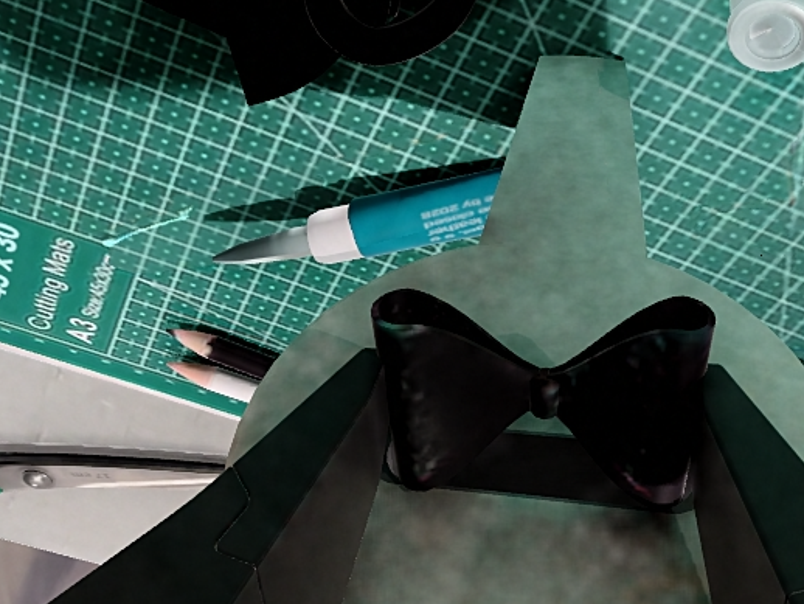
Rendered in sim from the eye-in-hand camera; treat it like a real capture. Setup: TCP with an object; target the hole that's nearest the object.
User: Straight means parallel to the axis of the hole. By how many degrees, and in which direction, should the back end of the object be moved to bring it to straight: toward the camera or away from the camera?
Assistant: 12°, toward the camera
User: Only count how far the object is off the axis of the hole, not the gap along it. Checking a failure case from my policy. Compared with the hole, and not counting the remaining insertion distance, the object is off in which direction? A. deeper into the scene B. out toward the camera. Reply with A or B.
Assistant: B
